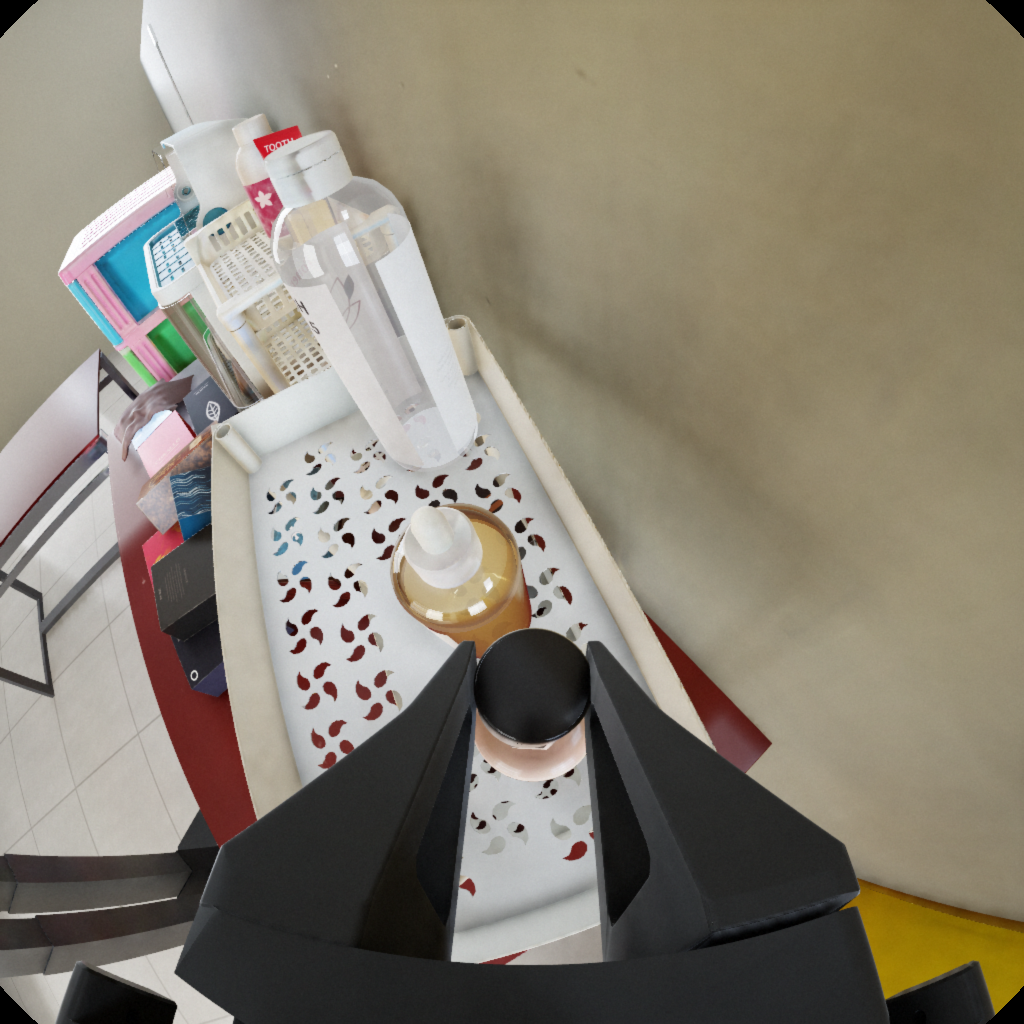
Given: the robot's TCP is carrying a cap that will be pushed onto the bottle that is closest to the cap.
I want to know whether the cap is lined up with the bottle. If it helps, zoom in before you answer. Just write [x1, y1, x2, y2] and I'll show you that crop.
[450, 610, 620, 780]
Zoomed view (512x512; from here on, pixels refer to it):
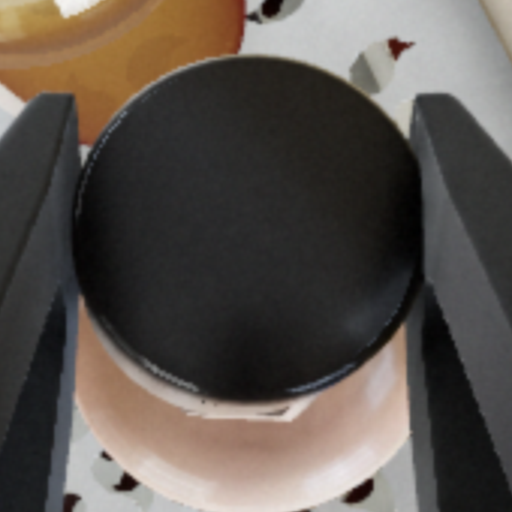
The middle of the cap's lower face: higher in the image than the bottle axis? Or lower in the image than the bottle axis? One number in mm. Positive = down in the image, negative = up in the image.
-3.0
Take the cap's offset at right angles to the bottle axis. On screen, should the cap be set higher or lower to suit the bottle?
lower
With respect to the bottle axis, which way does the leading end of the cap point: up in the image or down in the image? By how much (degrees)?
down, 1 deg
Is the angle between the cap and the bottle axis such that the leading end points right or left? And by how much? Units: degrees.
left, 6 deg
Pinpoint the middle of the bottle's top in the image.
[237, 304]
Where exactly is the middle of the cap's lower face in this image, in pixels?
[235, 262]
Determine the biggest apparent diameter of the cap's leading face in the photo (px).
314 px
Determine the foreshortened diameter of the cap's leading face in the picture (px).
301 px
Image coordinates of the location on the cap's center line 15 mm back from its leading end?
[237, 237]
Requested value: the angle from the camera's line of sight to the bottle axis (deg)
7 deg
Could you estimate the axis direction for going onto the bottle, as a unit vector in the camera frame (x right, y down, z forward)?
[0.12, 0.48, 0.87]
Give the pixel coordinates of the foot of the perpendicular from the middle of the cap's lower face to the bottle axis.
[229, 297]
